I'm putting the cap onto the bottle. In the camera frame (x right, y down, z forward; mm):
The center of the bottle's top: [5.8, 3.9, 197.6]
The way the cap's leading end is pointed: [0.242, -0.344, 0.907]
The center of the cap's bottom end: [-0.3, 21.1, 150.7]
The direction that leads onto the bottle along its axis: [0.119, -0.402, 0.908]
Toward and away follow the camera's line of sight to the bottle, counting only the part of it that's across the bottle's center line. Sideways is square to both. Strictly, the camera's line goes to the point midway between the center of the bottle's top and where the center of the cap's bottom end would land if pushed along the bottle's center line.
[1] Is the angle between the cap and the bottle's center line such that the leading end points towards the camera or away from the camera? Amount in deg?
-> away, 2°
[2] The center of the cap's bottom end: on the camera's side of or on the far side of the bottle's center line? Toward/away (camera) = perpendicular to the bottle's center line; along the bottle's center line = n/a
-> camera's side
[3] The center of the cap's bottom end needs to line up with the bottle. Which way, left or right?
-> right
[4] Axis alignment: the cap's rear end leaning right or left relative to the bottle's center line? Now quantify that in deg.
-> left, 8°
